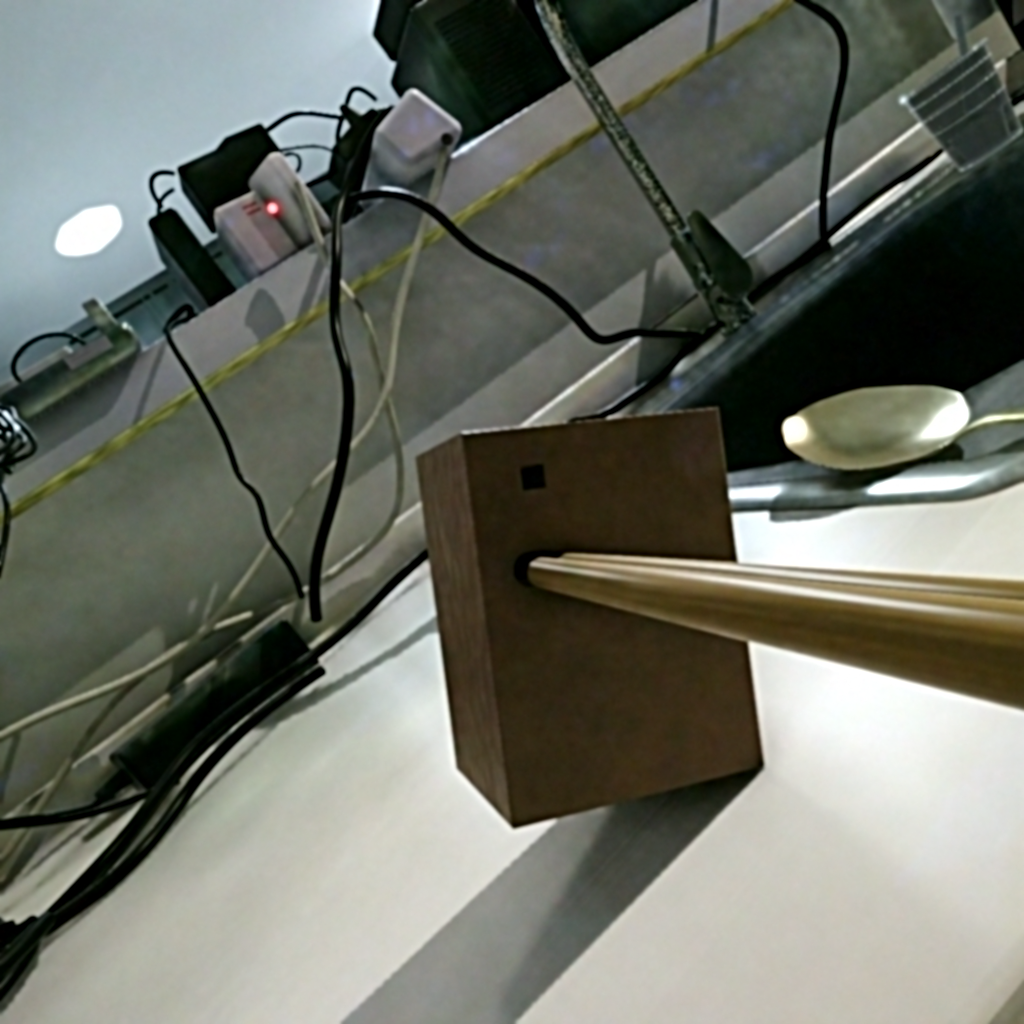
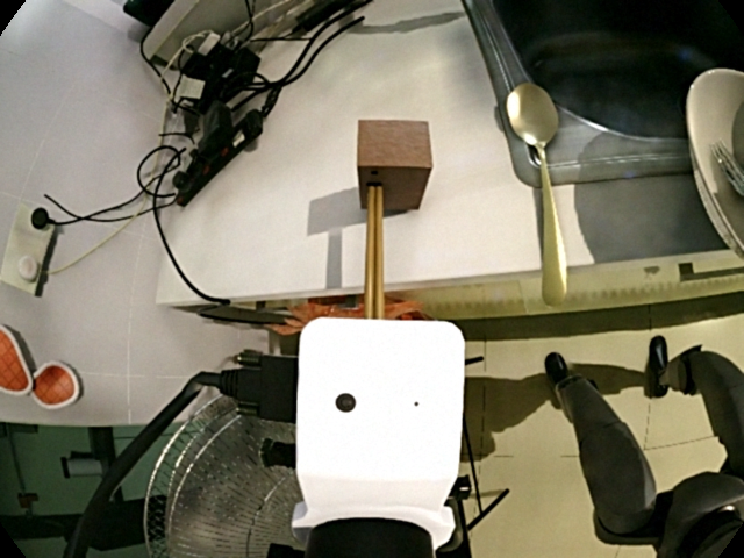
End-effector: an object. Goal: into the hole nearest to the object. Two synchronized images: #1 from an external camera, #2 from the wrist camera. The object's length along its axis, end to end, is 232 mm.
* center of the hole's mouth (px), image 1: (544, 567)
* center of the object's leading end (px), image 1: (553, 570)
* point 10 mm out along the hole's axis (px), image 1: (565, 568)
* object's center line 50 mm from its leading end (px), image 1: (697, 591)
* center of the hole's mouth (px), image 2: (374, 184)
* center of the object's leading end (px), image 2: (375, 187)
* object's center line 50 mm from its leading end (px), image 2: (374, 251)
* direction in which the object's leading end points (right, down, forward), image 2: [0.01, -0.98, 0.19]
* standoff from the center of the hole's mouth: 3 mm
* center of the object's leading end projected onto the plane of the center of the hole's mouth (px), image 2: (375, 184)
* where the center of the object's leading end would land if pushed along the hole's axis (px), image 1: (548, 569)
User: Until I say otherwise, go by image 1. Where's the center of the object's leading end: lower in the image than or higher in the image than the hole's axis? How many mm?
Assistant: 0 mm
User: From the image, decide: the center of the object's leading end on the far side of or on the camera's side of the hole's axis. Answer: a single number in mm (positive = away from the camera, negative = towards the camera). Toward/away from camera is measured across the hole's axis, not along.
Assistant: +1
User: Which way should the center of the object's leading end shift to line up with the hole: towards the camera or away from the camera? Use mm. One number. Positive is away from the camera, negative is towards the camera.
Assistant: -1
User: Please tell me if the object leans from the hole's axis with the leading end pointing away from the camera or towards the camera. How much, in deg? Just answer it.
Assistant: 0 degrees
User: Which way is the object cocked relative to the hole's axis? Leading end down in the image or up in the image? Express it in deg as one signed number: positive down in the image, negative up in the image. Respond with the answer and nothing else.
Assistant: -1
